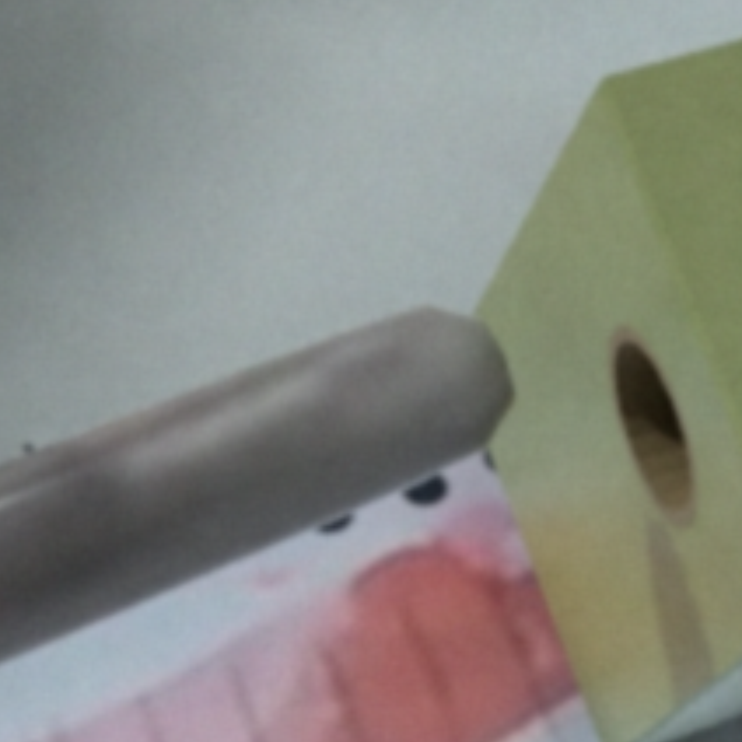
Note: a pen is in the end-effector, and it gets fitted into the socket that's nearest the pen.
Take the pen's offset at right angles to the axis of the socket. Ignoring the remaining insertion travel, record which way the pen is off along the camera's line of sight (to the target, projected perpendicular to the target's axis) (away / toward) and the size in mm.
Away, 2 mm
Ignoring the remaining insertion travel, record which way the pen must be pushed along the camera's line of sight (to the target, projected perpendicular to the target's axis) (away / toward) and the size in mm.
Toward, 2 mm
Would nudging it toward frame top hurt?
Yes
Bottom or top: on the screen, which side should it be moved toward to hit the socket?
bottom
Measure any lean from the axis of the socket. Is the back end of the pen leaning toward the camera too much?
No
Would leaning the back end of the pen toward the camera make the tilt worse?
No
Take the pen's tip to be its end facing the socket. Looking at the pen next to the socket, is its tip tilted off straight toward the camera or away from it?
Its tip is tilted off toward the camera.
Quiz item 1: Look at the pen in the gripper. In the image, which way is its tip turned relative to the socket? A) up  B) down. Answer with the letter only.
A
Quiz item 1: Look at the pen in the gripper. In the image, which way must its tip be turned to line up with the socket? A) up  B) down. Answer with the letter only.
B
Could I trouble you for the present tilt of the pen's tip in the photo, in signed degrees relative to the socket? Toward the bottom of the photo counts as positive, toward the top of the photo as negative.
-5°
